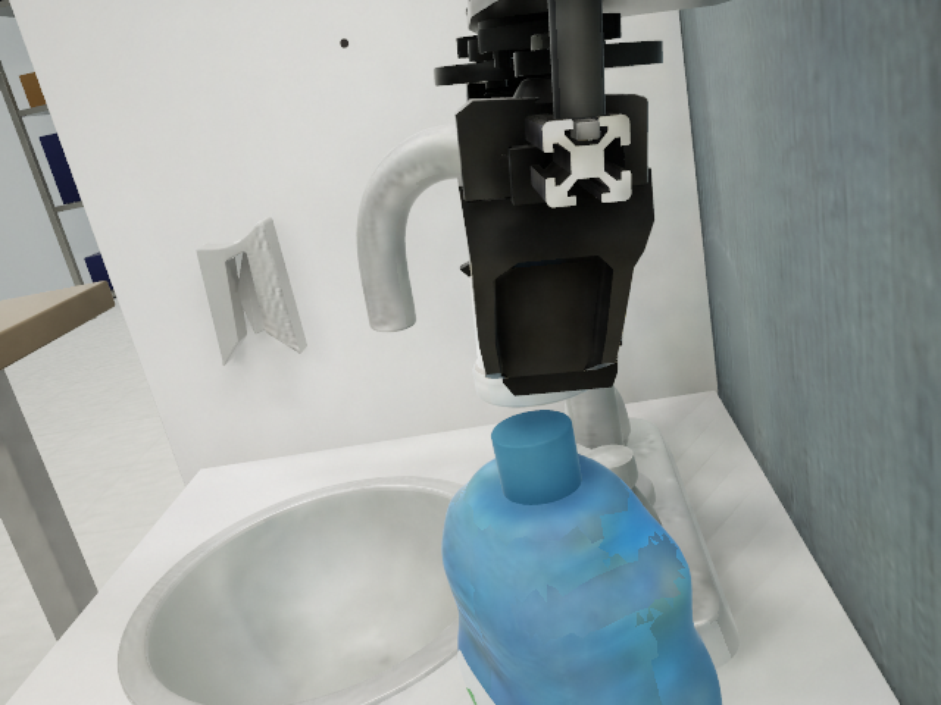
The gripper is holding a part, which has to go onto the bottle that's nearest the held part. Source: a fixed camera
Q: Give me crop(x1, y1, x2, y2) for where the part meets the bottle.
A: crop(430, 300, 630, 500)
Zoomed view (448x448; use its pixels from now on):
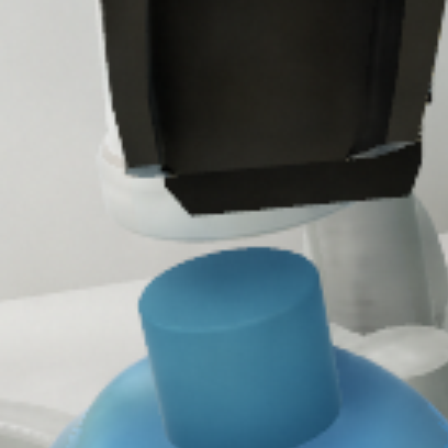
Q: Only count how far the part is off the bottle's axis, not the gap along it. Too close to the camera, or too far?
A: Too far.
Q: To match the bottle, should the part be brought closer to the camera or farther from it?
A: Closer
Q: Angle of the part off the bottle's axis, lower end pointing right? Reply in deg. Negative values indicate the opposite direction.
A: -1
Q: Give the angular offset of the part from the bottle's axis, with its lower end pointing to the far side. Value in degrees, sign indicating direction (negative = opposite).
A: -1
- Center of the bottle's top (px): (226, 283)
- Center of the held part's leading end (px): (245, 186)
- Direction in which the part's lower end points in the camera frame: [0.19, 0.93, 0.30]
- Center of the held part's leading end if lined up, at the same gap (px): (218, 241)
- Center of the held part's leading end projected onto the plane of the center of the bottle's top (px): (252, 227)
